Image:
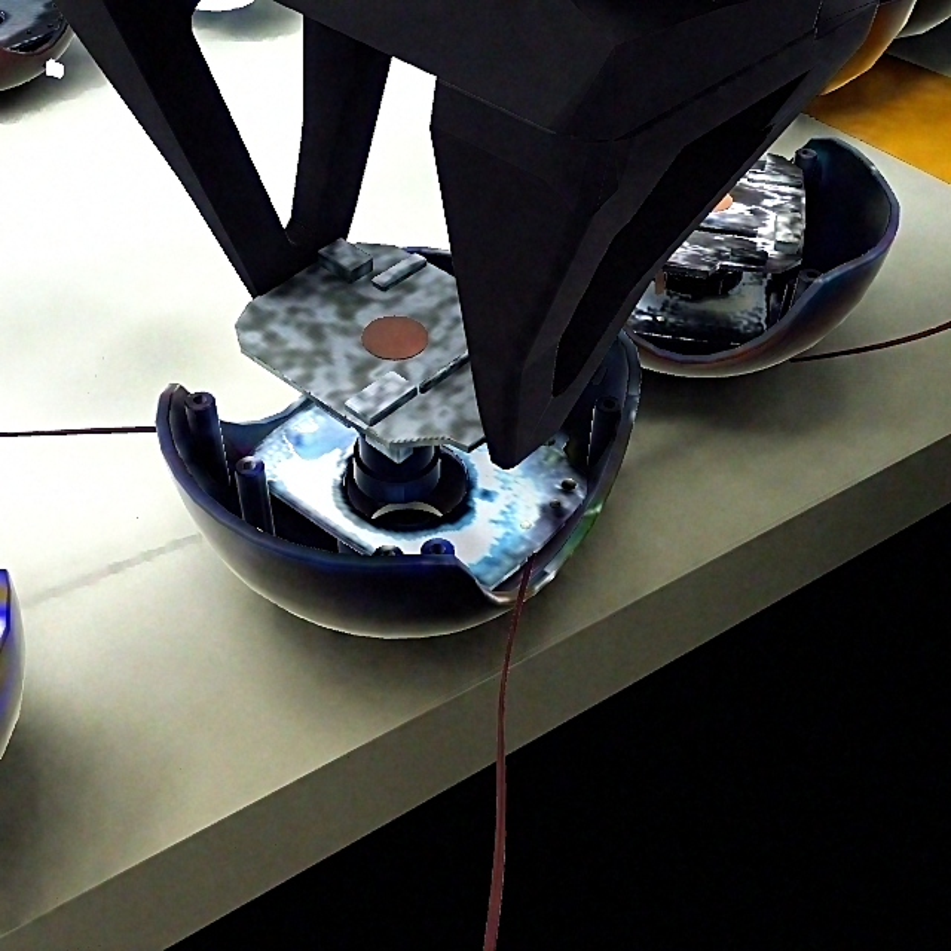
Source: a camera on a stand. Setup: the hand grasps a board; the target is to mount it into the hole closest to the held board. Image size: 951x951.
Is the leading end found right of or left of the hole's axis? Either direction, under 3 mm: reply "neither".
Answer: neither
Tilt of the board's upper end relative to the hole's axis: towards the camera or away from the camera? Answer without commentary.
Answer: Towards
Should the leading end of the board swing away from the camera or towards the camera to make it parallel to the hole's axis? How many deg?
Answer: Towards, 4 degrees
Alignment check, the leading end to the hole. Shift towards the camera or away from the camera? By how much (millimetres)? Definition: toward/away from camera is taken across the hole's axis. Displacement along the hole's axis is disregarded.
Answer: Away, 2 mm
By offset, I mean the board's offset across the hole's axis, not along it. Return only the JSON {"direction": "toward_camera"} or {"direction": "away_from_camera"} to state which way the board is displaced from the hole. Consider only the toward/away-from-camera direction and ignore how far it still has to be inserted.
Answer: {"direction": "toward_camera"}
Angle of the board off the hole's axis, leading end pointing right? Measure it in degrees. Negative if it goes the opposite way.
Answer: -1
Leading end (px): (397, 473)
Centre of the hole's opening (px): (406, 478)
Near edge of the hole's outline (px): (407, 523)
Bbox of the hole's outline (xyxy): [344, 437, 468, 523]
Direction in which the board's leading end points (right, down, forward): [-0.04, 0.68, 0.74]
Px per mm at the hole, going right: 5.2
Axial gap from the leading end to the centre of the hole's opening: 3 mm
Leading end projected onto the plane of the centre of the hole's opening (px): (397, 486)
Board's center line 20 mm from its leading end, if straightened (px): (394, 391)
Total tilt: 4 degrees
